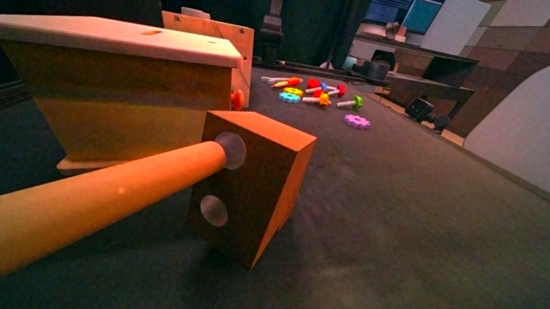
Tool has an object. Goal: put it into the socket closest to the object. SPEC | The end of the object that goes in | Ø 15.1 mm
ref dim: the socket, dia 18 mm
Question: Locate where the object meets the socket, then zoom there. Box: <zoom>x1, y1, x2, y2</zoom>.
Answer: <zoom>110, 70, 300, 260</zoom>
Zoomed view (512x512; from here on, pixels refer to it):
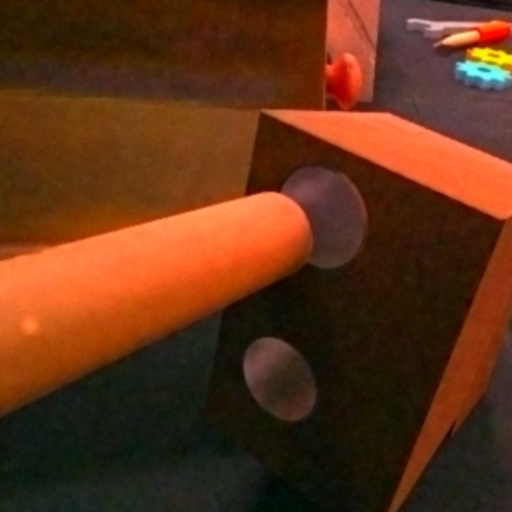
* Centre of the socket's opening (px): (318, 218)
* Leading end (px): (285, 230)
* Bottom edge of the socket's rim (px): (335, 267)
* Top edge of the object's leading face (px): (270, 192)
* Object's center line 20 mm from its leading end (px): (183, 269)
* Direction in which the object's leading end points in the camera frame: [0.42, -0.27, 0.87]
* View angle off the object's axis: 47°
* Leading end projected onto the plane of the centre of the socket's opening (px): (291, 228)
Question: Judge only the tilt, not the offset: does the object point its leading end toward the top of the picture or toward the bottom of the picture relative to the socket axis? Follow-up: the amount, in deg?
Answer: 3° up
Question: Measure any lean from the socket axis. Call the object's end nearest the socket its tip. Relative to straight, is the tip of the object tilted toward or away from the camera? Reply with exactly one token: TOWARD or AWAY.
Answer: TOWARD
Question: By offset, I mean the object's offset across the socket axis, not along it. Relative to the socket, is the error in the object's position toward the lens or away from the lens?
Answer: Away from the lens
